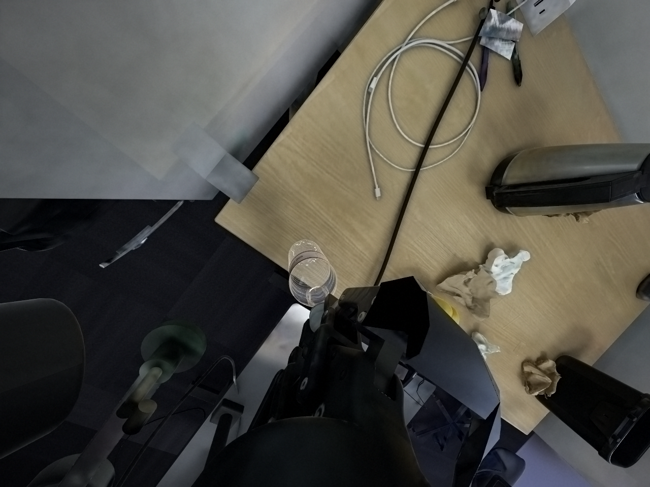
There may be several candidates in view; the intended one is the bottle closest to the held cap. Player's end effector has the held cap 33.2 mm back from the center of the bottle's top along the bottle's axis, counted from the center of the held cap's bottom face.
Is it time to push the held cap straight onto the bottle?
Not yet. Tilt the held cap's back end 10° right and 7° to the far side, pivoting on its leading end. Then slide it straight on.
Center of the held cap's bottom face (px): (325, 316)
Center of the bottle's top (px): (319, 299)
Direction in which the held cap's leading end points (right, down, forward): [0.01, -0.15, 0.99]
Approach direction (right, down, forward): [-0.18, -0.21, 0.96]
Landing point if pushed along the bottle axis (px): (319, 299)
